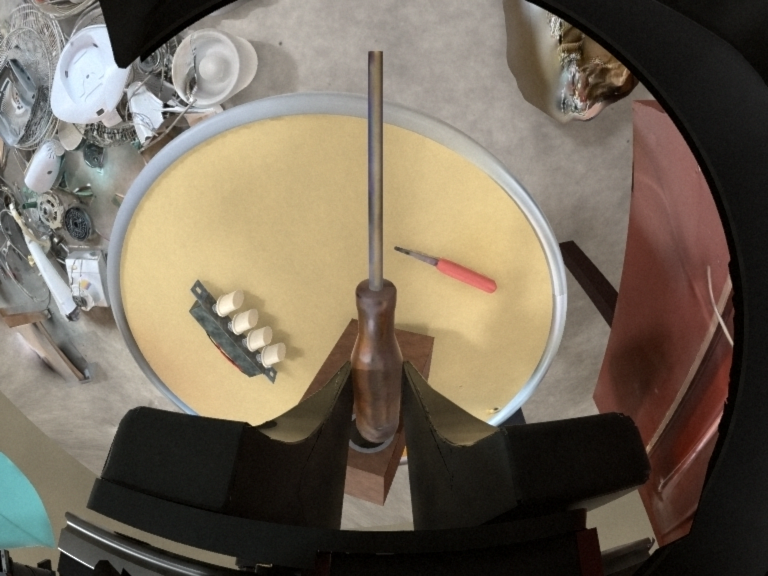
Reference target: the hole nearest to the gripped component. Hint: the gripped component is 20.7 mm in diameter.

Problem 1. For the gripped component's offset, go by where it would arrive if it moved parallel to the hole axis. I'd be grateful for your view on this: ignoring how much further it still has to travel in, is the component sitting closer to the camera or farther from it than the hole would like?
closer

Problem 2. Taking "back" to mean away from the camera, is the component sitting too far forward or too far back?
too far forward
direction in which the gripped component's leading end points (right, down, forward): [-0.01, 0.84, 0.54]
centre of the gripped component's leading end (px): [377, 429]

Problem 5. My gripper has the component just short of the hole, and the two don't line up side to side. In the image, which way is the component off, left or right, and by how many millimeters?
Right, 4.5 mm

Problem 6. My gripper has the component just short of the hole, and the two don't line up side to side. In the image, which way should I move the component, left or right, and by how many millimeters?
Left, 4.5 mm

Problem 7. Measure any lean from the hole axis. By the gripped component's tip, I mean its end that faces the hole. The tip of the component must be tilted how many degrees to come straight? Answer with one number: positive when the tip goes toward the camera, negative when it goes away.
-2°

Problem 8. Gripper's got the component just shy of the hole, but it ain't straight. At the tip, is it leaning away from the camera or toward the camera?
Toward
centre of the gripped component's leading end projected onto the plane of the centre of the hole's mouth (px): [377, 434]
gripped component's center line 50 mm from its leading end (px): [376, 359]
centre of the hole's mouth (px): [368, 430]
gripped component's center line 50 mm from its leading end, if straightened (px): [376, 363]
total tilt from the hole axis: 2°
